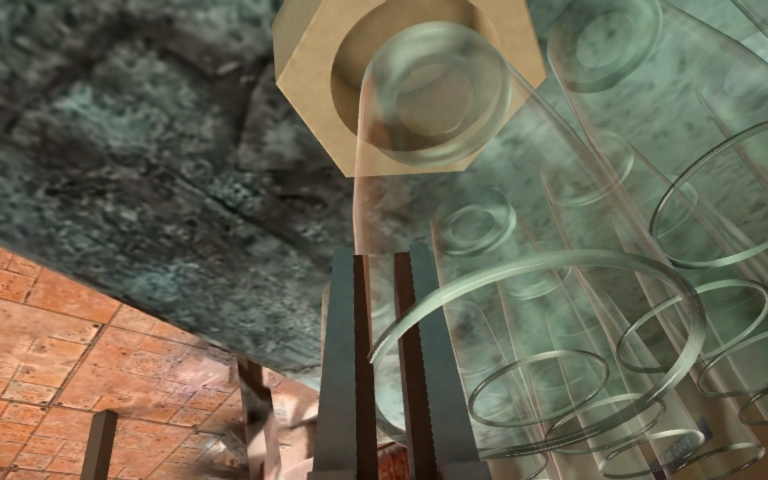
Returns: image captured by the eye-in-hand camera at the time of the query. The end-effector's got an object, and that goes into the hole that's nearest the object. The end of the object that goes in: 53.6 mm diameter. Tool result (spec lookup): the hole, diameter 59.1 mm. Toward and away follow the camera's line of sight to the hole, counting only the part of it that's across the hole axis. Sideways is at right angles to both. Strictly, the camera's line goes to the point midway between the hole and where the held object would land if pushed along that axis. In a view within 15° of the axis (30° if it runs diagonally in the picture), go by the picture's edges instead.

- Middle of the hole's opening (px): x=417, y=80
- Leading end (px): x=431, y=92
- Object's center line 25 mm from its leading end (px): x=446, y=134
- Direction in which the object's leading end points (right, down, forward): [-0.11, -0.67, 0.73]
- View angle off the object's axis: 30 degrees
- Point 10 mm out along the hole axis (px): x=424, y=96
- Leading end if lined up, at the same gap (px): x=426, y=102
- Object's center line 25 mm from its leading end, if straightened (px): x=451, y=138
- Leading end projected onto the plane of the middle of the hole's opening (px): x=422, y=70
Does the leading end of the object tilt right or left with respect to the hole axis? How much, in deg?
1 degree right
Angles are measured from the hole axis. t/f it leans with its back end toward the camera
true
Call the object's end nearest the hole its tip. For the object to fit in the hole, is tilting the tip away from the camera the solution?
No
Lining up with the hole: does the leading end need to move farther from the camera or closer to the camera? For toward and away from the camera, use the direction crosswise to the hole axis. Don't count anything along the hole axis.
Farther
